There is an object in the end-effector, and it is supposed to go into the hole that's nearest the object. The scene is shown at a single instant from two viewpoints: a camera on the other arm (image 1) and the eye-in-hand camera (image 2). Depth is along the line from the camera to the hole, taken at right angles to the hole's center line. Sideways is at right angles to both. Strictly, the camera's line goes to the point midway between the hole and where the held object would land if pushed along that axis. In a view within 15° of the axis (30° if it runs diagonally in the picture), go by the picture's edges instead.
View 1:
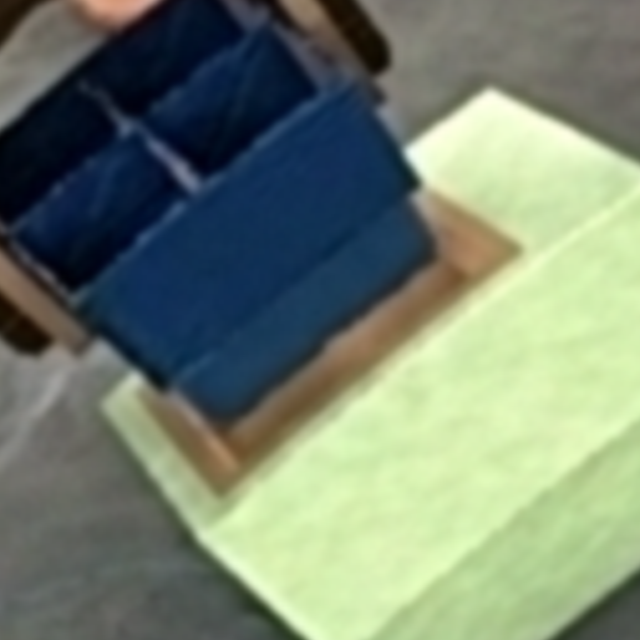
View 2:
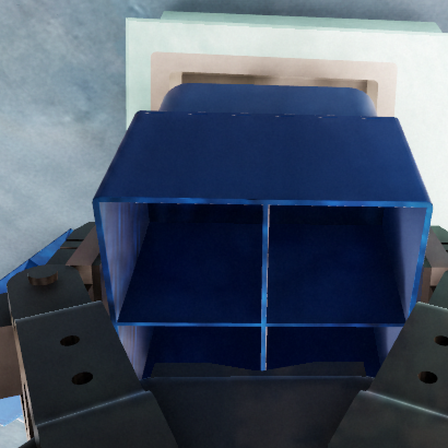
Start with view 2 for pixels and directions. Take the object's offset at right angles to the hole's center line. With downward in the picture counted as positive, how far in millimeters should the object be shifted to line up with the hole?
+3.2 mm
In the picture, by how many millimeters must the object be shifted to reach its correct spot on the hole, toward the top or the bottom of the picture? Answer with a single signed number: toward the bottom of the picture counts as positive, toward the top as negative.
+3.2 mm
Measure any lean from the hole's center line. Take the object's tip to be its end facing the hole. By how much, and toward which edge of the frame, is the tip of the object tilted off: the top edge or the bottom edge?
19.5° toward the top edge
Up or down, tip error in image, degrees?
Up 19.5°
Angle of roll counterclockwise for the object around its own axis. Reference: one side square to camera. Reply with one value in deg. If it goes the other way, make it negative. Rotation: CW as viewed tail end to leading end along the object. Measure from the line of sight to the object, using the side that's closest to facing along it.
0.7
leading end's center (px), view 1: (267, 276)
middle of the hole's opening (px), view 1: (313, 320)
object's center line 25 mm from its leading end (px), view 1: (215, 215)
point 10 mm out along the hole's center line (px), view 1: (287, 292)
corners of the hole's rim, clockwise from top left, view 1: (157, 381), (389, 190), (494, 260), (233, 472)
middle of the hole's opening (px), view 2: (271, 178)
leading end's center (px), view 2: (268, 177)
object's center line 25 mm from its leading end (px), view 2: (266, 227)
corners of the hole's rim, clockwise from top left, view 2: (169, 71), (378, 80), (365, 277), (168, 272)
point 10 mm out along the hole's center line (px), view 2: (270, 184)
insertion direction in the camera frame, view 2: [-0.05, -0.17, 0.98]
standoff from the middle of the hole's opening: 14.9 mm
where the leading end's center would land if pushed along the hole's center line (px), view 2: (269, 168)
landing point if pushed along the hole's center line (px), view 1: (306, 318)
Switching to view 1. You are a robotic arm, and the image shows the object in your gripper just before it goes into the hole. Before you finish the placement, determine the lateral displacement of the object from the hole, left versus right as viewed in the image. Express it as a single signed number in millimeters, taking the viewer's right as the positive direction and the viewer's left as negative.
-0.9 mm
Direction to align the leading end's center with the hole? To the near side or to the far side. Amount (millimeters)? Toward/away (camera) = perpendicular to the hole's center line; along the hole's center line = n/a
3.1 mm to the near side
